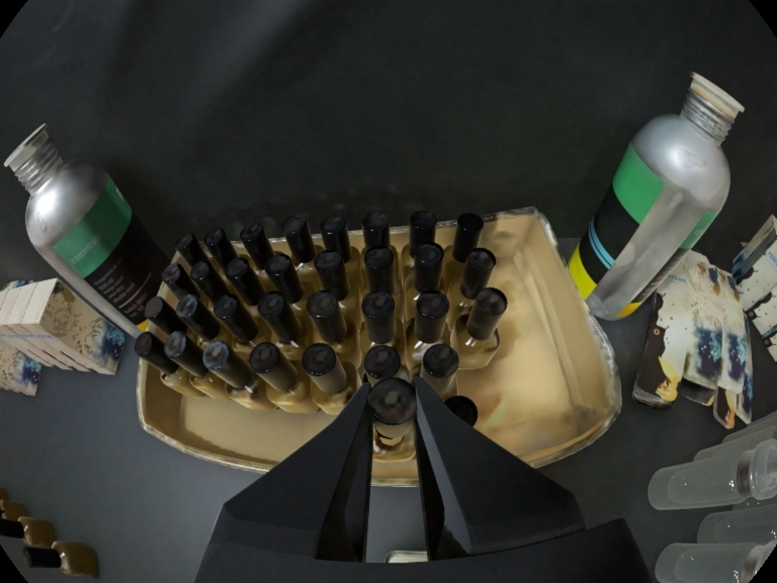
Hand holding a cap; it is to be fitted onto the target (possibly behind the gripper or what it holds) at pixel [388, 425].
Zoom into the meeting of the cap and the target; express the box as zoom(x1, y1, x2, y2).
zoom(350, 370, 460, 480)
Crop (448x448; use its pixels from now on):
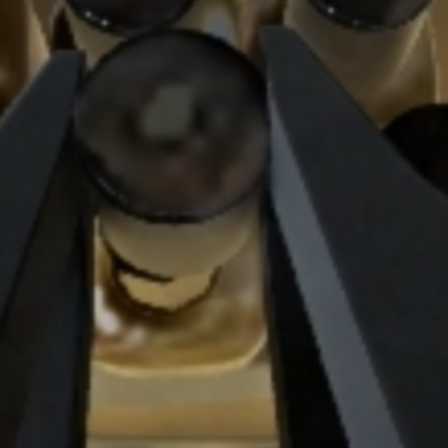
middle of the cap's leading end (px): (177, 199)
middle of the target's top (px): (156, 225)
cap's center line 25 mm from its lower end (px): (174, 136)
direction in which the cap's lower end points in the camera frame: [0.02, 0.56, 0.83]
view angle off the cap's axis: 12°
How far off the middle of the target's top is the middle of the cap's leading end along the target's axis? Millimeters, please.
Hard to tell when looking along the axis: roughly 0 to 8 mm. A side view would settle it.
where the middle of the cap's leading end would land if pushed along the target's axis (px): (178, 205)
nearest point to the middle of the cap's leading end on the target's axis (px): (155, 220)
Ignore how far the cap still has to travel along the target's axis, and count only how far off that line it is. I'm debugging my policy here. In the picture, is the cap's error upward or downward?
Upward
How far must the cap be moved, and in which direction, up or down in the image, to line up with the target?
2.0 mm down
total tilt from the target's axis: 1°
